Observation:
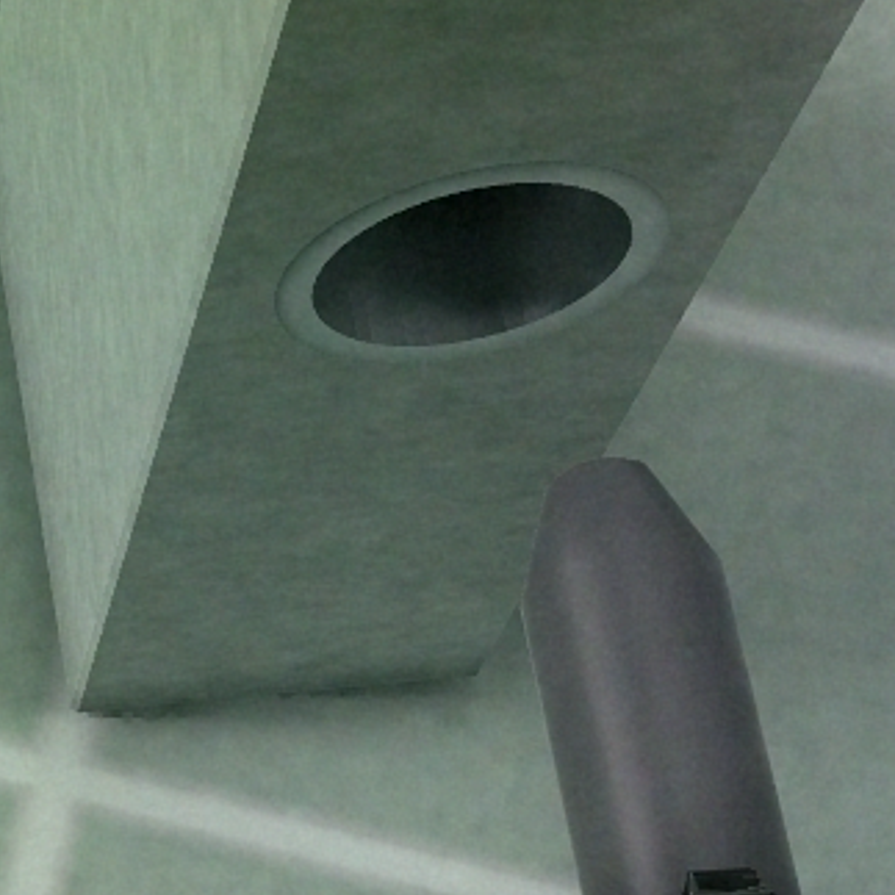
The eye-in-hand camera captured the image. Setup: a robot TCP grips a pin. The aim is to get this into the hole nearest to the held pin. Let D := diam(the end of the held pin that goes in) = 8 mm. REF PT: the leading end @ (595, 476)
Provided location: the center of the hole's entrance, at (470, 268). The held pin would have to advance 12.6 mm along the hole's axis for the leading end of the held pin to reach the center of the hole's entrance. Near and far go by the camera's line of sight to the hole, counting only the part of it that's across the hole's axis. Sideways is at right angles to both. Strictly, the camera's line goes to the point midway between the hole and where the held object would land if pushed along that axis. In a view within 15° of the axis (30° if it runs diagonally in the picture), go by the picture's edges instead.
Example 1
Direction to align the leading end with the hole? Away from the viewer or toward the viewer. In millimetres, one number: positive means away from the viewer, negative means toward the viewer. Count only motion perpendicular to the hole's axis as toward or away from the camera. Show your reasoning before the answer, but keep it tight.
Leading end at (595, 476), hole at (470, 268)
Gap along the axis ≈ 12.6 mm
Pushed straight in, it lands at (535, 212)
Its miss has a component of 38.6 px toward the viewer
Scale that way ≈ 10.97 px/mm
Offset = 38.6 / 10.97 = 3.5 mm
=> +3.5
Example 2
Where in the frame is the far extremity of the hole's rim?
(487, 336)
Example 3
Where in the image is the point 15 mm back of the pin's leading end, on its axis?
(672, 818)
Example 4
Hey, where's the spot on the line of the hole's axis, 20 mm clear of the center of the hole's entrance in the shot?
(562, 687)
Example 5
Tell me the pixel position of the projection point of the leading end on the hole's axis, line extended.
(527, 526)
